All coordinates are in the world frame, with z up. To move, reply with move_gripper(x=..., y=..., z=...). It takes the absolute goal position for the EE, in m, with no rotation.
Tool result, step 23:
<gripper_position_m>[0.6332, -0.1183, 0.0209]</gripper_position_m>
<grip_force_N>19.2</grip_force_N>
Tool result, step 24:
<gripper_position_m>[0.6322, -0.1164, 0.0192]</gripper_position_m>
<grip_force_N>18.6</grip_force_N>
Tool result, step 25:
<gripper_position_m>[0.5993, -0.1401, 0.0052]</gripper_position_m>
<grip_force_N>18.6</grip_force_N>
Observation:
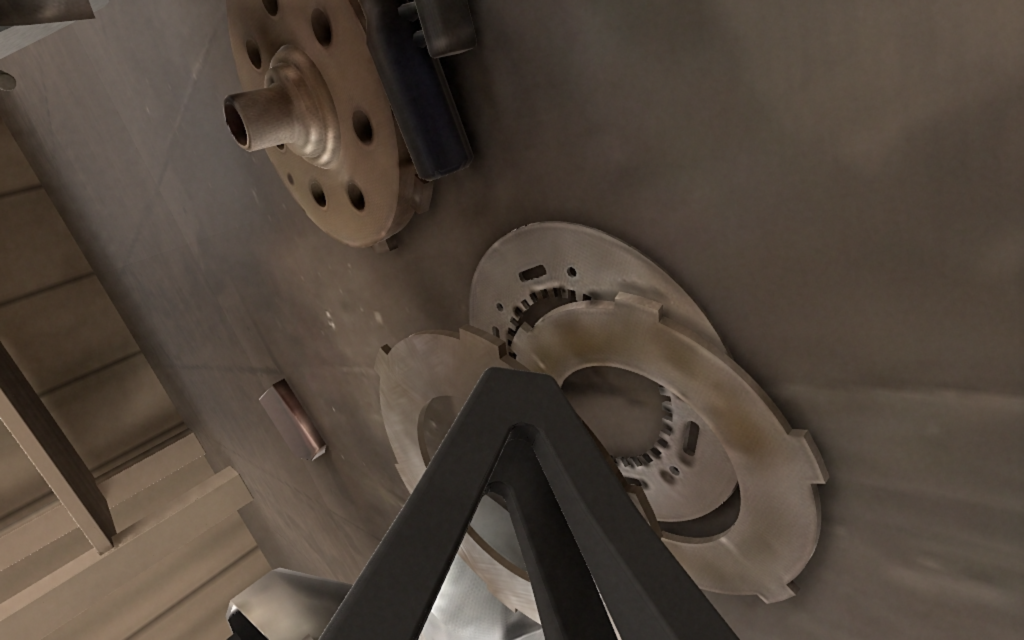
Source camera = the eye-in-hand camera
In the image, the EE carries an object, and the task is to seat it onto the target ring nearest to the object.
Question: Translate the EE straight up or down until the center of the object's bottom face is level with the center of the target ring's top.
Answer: move_gripper(x=0.5993, y=-0.1401, z=-0.0296)
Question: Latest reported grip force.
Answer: 18.6 N
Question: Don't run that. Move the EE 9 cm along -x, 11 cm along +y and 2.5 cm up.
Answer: move_gripper(x=0.5093, y=-0.0301, z=0.0302)
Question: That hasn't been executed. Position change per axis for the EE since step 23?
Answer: [-0.0339, -0.0218, -0.0157]
